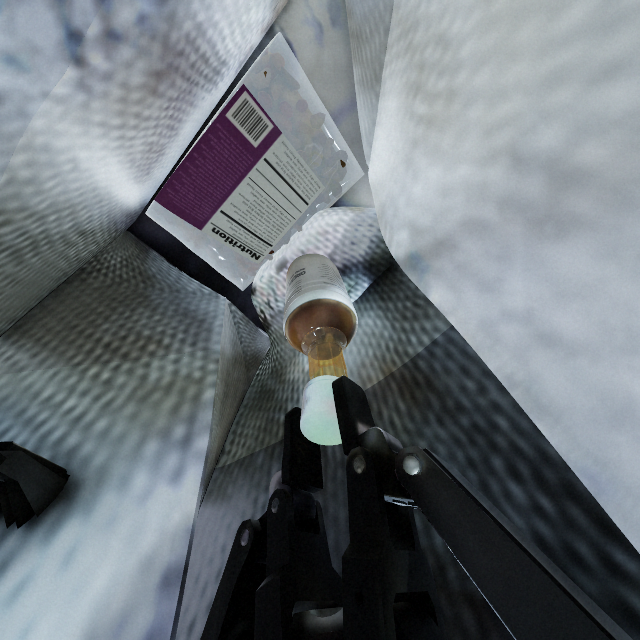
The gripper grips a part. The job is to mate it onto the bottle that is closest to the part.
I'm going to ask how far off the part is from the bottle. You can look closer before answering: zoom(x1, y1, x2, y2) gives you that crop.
zoom(260, 360, 370, 470)
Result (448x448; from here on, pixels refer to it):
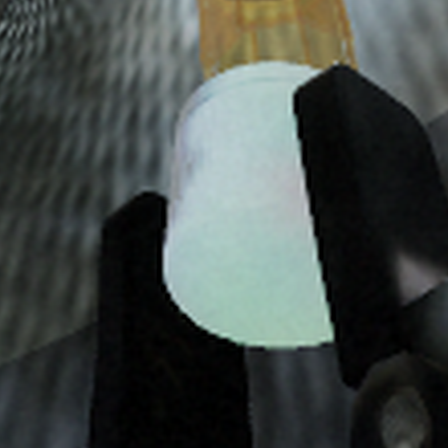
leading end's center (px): x=274, y=135
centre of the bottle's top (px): x=281, y=73
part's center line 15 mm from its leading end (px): x=277, y=222
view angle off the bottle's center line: 51.0 deg
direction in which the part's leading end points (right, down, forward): [0.00, -0.50, 0.87]
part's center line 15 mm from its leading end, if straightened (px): x=286, y=228
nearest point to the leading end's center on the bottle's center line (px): x=288, y=118
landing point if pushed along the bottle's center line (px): x=268, y=90
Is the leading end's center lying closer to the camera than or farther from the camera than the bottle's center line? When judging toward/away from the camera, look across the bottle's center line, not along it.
farther
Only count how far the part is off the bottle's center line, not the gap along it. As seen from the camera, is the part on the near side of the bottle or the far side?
far
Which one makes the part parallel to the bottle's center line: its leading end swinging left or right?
left
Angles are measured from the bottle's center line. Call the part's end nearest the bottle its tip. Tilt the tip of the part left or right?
Left
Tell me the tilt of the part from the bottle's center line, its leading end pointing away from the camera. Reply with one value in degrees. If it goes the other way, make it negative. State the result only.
+5.8
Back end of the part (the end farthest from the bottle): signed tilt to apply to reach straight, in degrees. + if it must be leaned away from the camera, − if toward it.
5.8°
